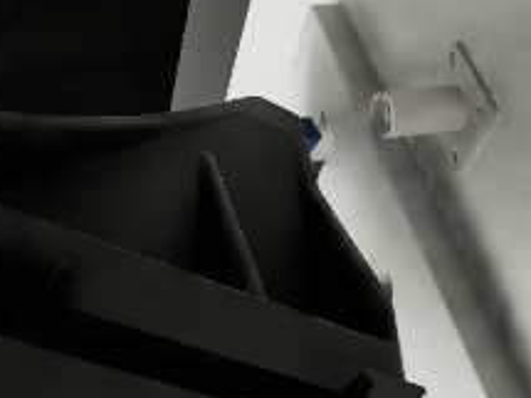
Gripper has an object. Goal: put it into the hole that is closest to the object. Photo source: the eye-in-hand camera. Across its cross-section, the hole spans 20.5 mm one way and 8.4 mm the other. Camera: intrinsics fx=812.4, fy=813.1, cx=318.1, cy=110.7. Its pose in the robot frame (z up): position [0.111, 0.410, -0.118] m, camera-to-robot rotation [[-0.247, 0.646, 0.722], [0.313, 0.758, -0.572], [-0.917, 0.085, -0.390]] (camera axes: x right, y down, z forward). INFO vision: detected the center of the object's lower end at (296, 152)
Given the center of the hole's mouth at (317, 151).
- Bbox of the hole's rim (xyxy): [301, 110, 334, 191]
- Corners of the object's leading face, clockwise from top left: (310, 116), (323, 137), (283, 186), (271, 166)
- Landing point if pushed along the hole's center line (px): (316, 150)
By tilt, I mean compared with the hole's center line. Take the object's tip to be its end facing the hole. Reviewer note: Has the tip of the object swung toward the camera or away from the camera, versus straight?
The tip has swung 23° away from the camera.
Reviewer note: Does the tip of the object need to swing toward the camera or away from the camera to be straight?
The tip needs to swing 23° toward the camera.
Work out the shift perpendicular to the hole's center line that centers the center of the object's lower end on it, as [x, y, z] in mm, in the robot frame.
[0.0, 0.6, 0.0]
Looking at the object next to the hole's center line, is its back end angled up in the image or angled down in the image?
Up
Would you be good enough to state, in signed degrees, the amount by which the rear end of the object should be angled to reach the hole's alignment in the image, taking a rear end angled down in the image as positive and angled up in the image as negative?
+3°
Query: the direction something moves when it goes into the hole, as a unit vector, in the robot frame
[0.00, 0.00, -1.00]
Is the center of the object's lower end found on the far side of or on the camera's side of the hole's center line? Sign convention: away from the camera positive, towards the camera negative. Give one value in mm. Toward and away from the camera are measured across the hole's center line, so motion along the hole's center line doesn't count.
0.3
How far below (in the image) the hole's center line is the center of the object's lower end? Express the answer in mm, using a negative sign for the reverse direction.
-0.4
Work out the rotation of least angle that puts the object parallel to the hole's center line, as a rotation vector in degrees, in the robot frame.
[10, 21, 0]
